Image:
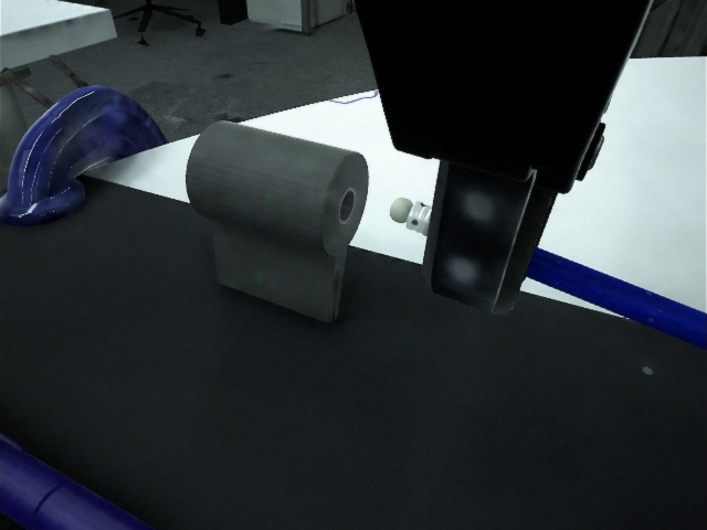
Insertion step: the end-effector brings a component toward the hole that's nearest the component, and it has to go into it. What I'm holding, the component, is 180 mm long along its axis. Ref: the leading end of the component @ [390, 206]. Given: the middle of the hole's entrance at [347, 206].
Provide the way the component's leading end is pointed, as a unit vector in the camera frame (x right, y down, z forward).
[-0.88, -0.39, 0.25]
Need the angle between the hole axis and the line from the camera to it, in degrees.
68.7°
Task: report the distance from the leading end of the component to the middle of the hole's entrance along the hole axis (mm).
11.6 mm
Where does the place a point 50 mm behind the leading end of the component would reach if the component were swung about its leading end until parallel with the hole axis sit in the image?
[613, 265]
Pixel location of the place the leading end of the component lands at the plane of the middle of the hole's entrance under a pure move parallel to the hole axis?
[347, 194]
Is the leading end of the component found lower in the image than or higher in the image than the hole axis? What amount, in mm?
Higher, 2.8 mm
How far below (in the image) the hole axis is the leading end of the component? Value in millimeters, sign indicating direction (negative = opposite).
-2.8
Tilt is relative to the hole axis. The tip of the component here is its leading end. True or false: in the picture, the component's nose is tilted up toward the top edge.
True
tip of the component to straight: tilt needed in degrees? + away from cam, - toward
+3.1°
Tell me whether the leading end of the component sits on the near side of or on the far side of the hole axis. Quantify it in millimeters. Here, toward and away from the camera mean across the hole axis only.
Near side, 1.7 mm
